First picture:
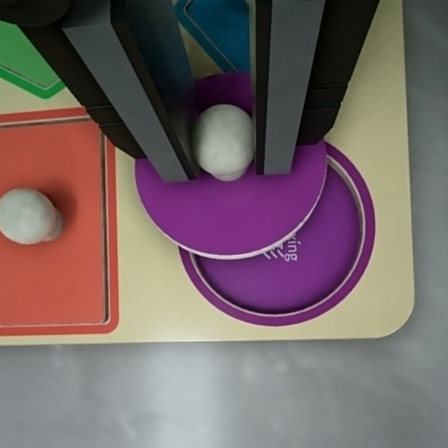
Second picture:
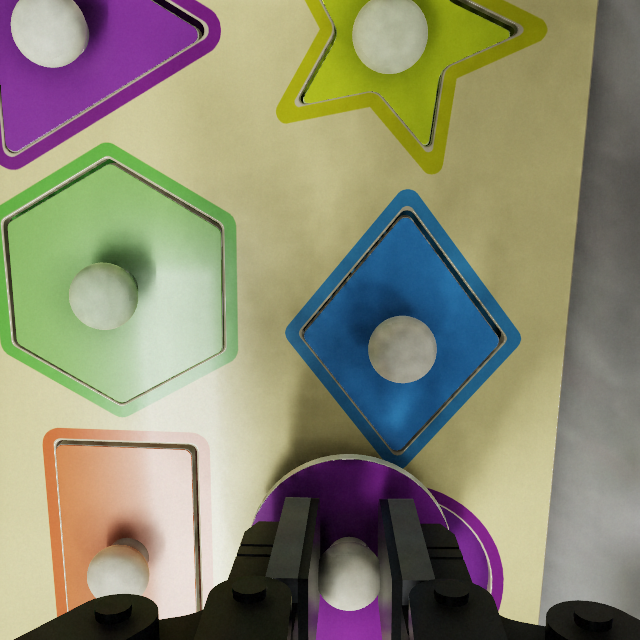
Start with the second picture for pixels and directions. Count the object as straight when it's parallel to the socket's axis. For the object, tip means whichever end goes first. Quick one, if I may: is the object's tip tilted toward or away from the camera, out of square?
Away
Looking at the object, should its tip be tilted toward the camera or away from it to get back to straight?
toward
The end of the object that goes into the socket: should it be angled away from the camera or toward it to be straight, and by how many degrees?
Toward the camera, 5.4°
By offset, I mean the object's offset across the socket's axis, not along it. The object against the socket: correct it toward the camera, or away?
away
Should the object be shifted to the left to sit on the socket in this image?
No
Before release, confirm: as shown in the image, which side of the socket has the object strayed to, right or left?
Left
